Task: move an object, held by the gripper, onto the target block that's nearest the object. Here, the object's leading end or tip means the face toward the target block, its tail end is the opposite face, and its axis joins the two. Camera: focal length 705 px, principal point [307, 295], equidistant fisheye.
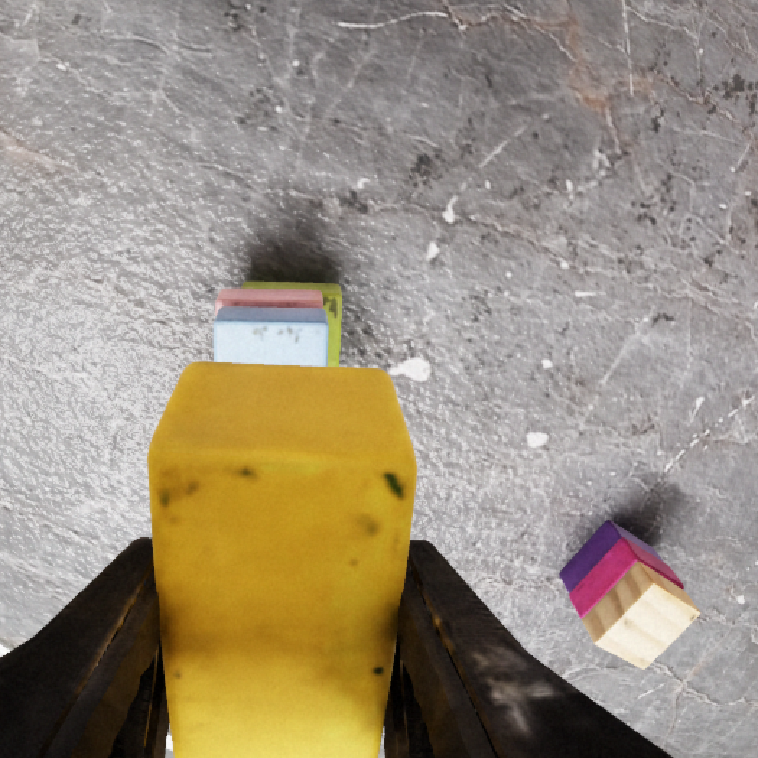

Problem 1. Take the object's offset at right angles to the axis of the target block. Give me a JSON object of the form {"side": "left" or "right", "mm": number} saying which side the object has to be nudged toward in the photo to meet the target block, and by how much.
{"side": "left", "mm": 4.0}
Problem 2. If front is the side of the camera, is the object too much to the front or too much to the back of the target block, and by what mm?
Too much to the front, 16.5 mm.
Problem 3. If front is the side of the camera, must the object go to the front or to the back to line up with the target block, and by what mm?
To the back, 16.5 mm.
